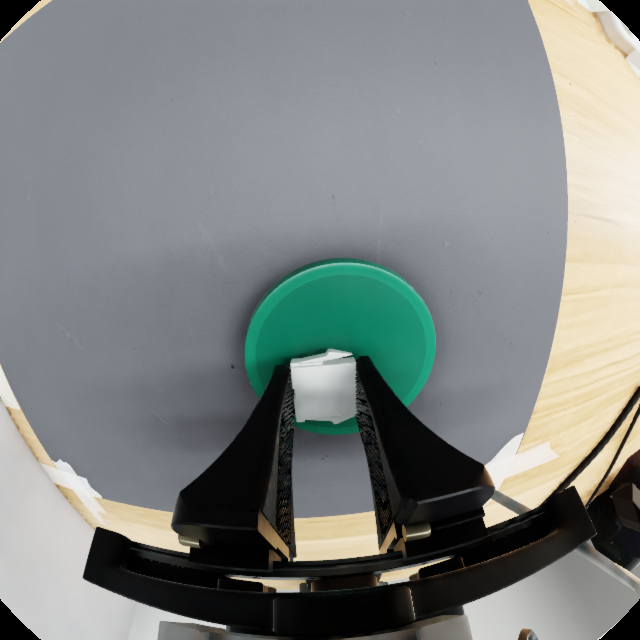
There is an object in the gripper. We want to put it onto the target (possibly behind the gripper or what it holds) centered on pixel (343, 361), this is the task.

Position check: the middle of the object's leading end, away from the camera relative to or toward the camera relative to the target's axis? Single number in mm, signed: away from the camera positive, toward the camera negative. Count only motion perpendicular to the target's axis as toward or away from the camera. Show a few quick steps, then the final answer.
Leading end at [325, 384], target at [343, 361]
Gap along the axis ≈ 6.4 mm
Pushed straight on, it lands at [324, 376]
Its miss has a component of 11.5 px away from the camera
Scale that way ≈ 1.96 px/mm
Offset = 11.5 / 1.96 = 5.9 mm
Answer: 5.9
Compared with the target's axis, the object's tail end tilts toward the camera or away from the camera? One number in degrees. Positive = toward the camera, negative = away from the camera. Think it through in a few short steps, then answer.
Leading end at [325, 384]
10 mm back along its center line: [325, 392]
If it were straight, that would be at [326, 398]
The difference has a component of 5.1 px toward the camera
At about 2.06 px/mm, that's 5.1 / 2.06 = 2.5 mm
Its tail end leans asin(2.5 / 10) = 14° that way, so its leading end points away from the camera
Answer: 14
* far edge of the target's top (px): [354, 433]
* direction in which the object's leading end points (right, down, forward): [-0.02, -0.10, 0.99]
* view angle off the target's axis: 29°
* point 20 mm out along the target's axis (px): [349, 386]
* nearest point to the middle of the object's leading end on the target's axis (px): [345, 368]
